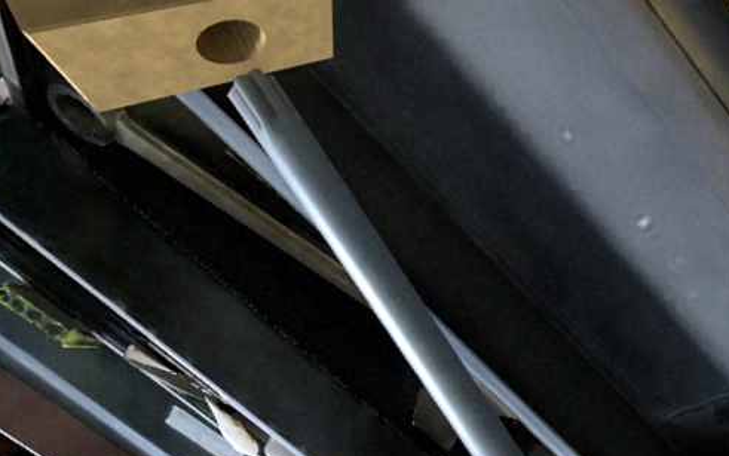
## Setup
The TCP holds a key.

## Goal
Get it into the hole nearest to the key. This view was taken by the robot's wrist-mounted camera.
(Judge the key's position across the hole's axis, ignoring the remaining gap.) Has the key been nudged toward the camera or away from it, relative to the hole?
Toward it

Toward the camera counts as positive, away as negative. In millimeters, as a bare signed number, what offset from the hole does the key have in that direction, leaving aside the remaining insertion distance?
1.9

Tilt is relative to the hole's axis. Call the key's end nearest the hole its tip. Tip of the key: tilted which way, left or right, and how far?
9° to the left
